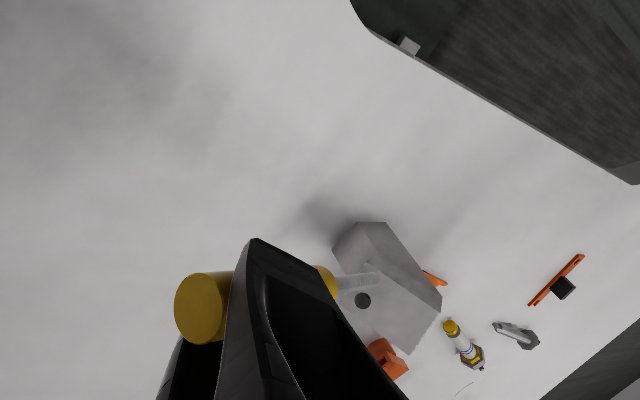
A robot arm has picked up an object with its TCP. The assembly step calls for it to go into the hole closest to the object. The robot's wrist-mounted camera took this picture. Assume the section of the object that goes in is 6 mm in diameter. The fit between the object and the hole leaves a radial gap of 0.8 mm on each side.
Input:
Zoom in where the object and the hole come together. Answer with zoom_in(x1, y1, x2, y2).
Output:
zoom_in(320, 220, 450, 350)
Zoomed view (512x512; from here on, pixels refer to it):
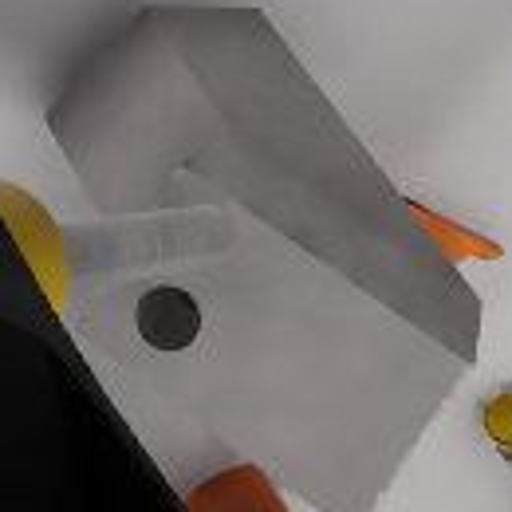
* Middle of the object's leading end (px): [232, 231]
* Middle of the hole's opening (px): [167, 318]
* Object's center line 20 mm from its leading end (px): [152, 244]
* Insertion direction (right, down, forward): [0.30, 0.02, 0.95]
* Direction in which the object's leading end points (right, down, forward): [0.50, 0.10, 0.86]
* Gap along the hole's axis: 11.7 mm
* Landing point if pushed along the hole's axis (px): [249, 214]
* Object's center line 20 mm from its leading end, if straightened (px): [197, 264]

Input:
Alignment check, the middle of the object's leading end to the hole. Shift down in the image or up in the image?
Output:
Down

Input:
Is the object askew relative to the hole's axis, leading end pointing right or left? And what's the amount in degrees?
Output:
13° right

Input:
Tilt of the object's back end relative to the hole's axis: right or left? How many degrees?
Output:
13° left

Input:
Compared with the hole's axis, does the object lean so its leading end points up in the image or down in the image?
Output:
Down

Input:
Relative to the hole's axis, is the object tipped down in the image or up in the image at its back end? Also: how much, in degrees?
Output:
5° up

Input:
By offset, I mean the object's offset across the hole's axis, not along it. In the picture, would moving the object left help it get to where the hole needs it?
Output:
Yes

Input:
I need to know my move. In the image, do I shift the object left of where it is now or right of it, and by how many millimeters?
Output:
Left of it, 9.3 mm
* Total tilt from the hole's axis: 14°
